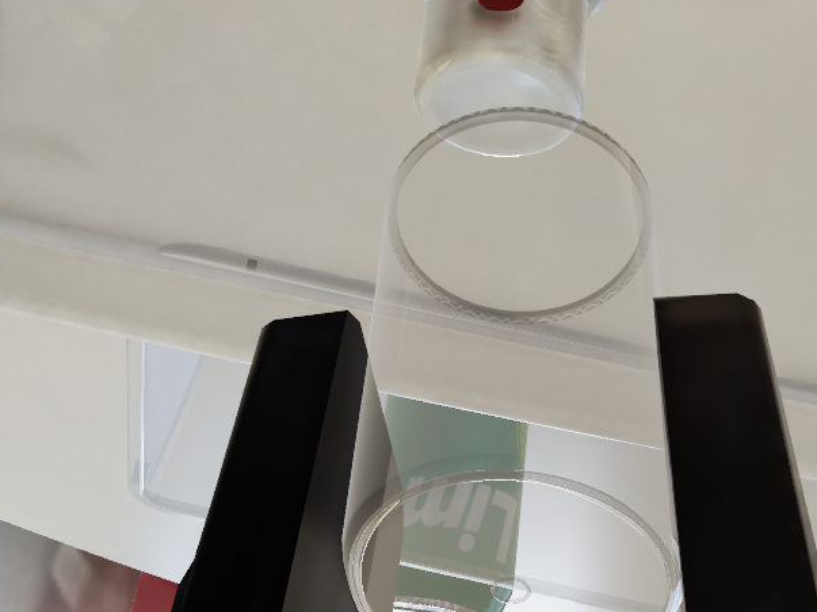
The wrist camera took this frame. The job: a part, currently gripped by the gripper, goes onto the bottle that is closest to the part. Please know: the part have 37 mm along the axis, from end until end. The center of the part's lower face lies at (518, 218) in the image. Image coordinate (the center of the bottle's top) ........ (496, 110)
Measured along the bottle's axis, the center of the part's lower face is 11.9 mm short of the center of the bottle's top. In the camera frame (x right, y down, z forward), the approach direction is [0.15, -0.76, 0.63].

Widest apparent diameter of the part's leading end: 266 px
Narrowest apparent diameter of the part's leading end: 211 px
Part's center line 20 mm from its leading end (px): (514, 386)
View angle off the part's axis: 37°
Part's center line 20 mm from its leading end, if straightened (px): (495, 435)
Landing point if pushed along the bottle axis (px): (529, 113)
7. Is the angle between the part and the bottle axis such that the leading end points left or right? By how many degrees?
3° left
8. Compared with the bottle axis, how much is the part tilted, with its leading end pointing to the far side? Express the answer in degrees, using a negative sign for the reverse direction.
+19
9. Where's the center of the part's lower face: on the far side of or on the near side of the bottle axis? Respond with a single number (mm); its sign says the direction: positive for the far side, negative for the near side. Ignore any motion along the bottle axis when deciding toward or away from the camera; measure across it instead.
0
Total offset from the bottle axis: 3 mm
